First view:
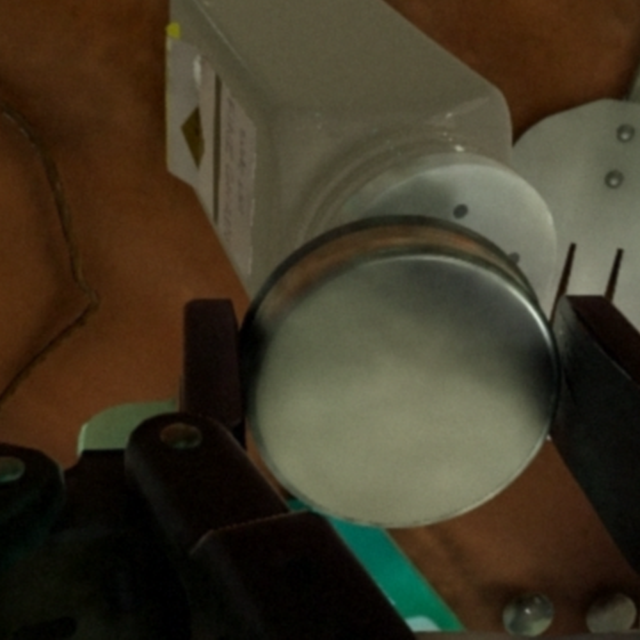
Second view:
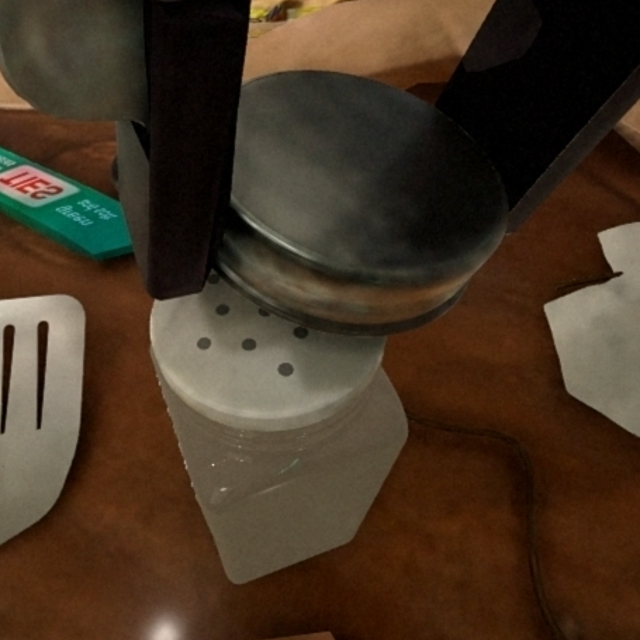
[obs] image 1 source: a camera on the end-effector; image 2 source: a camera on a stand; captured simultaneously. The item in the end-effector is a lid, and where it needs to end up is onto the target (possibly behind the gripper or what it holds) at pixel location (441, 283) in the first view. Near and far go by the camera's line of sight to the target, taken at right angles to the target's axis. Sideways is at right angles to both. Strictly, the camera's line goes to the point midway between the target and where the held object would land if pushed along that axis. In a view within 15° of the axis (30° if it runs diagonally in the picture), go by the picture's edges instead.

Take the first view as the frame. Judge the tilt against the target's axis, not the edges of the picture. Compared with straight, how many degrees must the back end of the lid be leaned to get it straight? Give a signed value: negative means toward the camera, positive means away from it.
+14°
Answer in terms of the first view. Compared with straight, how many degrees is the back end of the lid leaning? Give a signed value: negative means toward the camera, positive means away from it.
-14°
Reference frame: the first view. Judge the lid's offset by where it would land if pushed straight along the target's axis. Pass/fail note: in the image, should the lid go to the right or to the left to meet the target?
To the right
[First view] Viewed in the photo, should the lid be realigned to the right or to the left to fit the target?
Right
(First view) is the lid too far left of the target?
yes
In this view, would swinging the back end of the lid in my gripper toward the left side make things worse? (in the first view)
Yes
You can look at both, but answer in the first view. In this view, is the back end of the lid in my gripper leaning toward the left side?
Yes
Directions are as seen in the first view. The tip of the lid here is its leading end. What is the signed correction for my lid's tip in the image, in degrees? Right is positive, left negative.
-6°
